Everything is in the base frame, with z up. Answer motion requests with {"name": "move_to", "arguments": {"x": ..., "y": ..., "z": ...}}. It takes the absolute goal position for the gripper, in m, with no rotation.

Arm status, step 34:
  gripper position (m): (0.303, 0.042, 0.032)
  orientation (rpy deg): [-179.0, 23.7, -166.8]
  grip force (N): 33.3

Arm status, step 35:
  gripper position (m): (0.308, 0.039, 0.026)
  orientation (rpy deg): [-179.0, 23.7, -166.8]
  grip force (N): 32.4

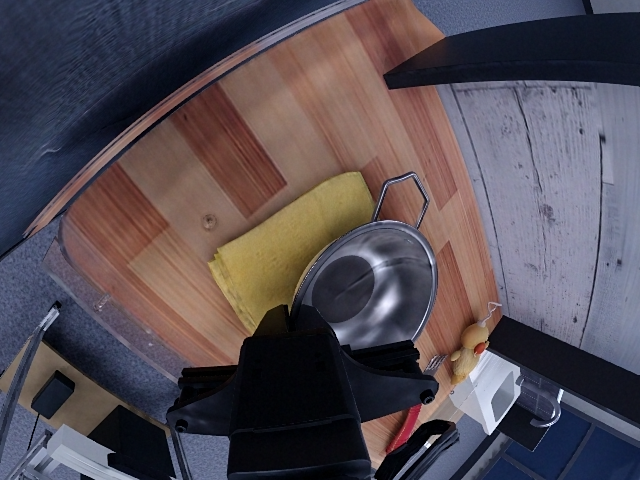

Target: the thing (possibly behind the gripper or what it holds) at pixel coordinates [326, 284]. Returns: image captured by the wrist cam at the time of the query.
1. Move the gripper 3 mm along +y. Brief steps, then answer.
Now at (0.308, 0.039, 0.026)
Move by (0.000, 0.003, 0.000)
x: 0.308 + 0.000 = 0.308
y: 0.039 + 0.003 = 0.042
z: 0.026 + 0.000 = 0.026
Final answer: {"name": "move_to", "arguments": {"x": 0.308, "y": 0.042, "z": 0.026}}

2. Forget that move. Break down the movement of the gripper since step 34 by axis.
(0.005, -0.003, -0.006)

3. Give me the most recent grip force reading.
32.4 N

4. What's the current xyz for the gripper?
(0.308, 0.039, 0.026)
